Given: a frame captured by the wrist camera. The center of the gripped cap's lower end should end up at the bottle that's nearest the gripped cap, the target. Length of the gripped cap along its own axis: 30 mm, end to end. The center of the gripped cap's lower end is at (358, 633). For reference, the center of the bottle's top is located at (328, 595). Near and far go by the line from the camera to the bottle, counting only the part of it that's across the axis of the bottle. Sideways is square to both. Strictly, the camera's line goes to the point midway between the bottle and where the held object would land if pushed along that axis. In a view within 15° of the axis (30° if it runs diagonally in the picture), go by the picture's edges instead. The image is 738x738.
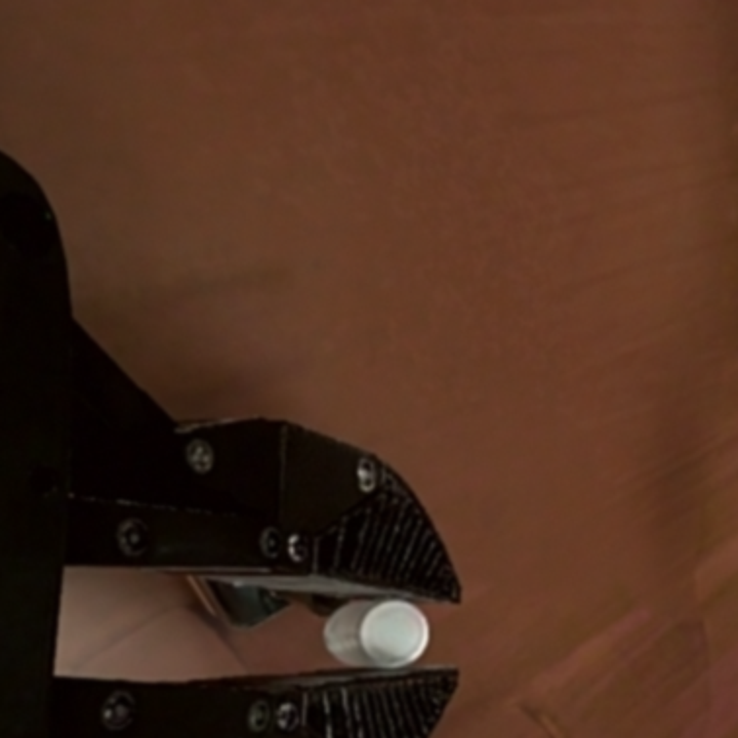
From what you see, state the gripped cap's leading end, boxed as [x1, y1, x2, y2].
[324, 602, 390, 665]
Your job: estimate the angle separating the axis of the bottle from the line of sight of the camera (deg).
26.2 deg
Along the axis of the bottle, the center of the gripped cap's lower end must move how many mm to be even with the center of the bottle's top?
15.8 mm
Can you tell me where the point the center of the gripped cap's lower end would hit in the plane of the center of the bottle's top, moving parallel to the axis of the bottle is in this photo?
(331, 620)
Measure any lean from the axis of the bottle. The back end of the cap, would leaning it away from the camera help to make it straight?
Yes
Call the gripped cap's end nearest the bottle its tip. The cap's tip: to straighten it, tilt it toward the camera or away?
Toward, by 16.3°.
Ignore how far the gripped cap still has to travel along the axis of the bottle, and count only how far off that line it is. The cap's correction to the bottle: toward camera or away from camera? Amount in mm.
Toward camera, 4.3 mm.
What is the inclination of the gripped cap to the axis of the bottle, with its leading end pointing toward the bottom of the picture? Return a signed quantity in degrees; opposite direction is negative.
7.3
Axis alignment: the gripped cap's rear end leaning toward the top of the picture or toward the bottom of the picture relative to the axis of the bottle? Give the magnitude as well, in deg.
Up, 7.3 deg
